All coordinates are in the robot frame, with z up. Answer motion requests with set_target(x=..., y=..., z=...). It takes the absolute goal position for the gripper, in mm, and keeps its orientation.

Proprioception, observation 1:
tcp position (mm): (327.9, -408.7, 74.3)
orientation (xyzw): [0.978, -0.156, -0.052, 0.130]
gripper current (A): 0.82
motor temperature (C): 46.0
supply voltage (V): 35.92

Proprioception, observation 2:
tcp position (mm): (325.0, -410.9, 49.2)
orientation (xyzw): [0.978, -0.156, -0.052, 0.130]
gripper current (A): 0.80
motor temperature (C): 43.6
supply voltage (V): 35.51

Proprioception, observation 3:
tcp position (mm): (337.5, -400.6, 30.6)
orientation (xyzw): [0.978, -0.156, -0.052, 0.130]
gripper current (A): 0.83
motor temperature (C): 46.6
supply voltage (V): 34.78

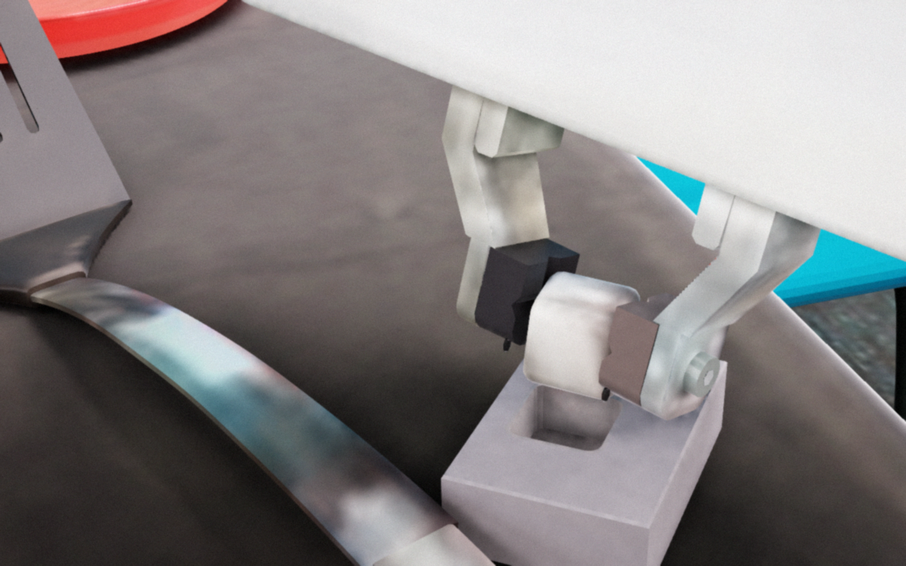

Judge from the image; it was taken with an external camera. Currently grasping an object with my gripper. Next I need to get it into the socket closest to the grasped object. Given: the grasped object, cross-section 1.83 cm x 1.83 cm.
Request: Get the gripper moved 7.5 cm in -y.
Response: set_target(x=337.5, y=-475.6, z=30.6)
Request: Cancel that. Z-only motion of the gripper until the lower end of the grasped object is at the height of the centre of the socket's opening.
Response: set_target(x=337.5, y=-400.6, z=19.8)
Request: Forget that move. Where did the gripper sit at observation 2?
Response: (325.0, -410.9, 49.2)
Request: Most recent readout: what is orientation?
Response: [0.978, -0.156, -0.052, 0.130]
